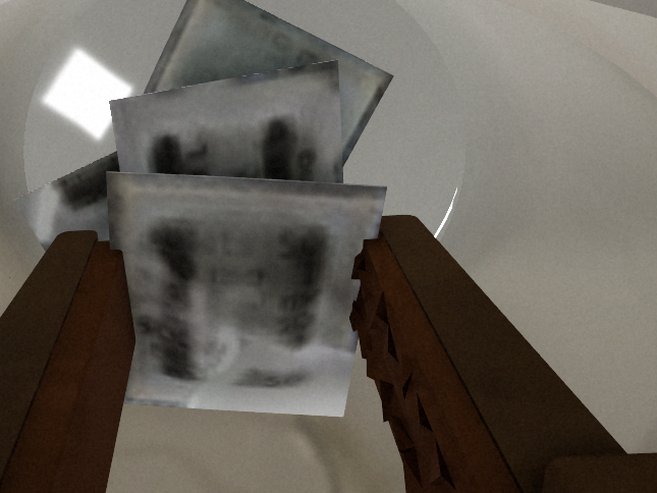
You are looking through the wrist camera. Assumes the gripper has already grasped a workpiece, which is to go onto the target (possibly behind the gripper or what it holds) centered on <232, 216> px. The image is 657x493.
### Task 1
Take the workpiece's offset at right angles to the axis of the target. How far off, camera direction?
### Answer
6.5 mm too far from the camera.
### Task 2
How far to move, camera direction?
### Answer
6.5 mm toward the camera.
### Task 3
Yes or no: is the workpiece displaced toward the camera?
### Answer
No
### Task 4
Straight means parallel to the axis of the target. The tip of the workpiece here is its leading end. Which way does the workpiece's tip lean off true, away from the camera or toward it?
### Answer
Toward
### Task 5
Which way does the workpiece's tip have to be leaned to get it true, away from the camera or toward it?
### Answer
Away
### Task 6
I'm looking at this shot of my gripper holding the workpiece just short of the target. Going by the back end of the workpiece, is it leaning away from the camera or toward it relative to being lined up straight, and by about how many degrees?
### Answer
Away from the camera, 8°
